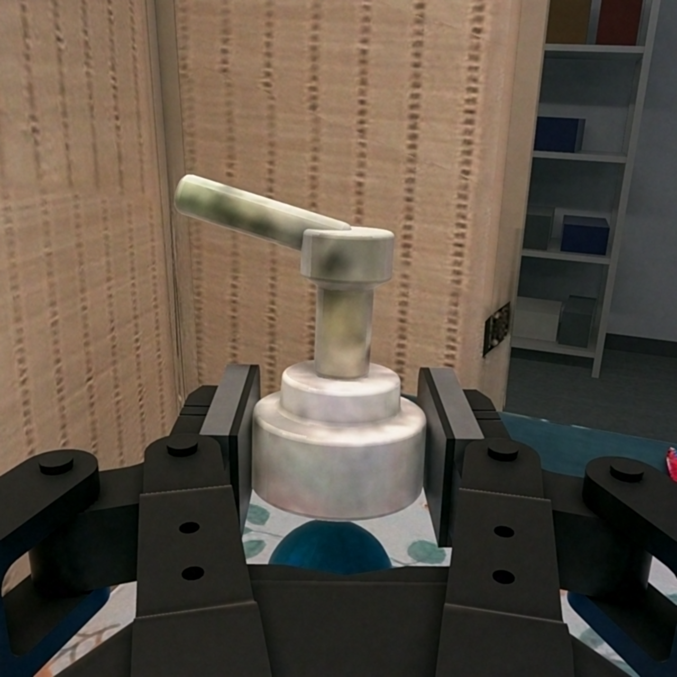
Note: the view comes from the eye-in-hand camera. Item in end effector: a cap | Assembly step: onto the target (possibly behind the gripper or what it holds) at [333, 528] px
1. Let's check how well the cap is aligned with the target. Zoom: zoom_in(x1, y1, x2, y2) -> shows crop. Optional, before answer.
zoom_in(190, 260, 600, 670)
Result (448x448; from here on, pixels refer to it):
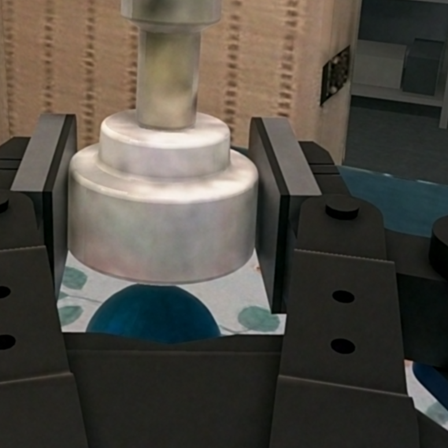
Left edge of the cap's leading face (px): (66, 238)
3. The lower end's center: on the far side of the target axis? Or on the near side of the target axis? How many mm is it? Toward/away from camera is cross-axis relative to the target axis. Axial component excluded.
4.4 mm to the near side
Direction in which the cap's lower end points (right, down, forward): [-0.05, 0.97, 0.23]
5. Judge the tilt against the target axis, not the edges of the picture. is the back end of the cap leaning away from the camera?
yes
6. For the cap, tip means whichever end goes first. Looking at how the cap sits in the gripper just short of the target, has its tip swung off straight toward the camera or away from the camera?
Its tip has swung 4.2° toward the camera.
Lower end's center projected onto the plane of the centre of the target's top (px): (156, 305)
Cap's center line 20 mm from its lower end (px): (164, 144)
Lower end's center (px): (159, 243)
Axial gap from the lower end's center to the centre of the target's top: 13.6 mm
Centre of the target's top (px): (156, 293)
